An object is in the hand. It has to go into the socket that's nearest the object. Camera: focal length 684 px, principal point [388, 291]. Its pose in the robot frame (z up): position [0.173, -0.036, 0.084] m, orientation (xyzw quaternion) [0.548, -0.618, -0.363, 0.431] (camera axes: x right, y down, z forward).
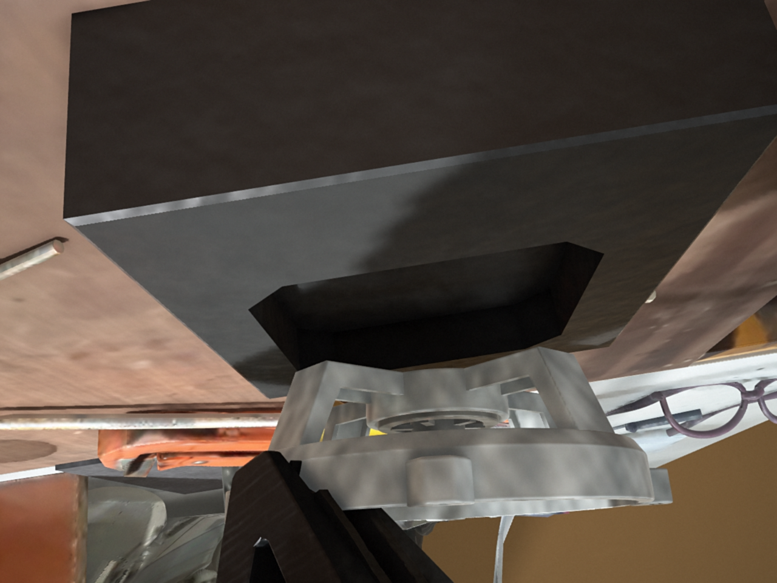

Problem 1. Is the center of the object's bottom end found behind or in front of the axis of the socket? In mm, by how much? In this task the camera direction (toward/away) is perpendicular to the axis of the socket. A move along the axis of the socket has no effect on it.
behind, 13.2 mm
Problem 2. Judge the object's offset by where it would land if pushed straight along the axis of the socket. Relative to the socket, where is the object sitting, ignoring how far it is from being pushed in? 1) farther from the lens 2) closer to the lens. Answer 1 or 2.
1
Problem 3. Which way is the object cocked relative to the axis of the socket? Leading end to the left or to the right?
right
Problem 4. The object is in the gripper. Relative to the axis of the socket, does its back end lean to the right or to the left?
left
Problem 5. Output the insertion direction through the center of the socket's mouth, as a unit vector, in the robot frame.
[0.00, 0.00, -1.00]
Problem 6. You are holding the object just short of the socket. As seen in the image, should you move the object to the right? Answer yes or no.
Yes
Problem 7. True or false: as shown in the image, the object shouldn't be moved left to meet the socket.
True
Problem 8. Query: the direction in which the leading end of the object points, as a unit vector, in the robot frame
[0.02, -0.09, -1.00]
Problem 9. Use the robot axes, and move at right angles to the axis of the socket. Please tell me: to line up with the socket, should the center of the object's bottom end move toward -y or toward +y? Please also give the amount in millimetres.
+y, 0.3 mm
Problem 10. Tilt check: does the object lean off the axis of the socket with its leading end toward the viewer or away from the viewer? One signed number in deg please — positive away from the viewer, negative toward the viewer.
-1
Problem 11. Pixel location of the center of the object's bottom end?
[435, 384]
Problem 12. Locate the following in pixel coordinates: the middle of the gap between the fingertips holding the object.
[285, 472]
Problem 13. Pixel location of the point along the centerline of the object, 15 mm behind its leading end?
[439, 449]
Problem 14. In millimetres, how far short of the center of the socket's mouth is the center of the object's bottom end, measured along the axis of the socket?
10.8 mm
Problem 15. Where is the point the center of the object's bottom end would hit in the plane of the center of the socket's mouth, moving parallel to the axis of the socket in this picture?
[428, 341]
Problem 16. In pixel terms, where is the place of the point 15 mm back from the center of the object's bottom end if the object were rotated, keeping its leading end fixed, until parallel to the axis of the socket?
[445, 448]
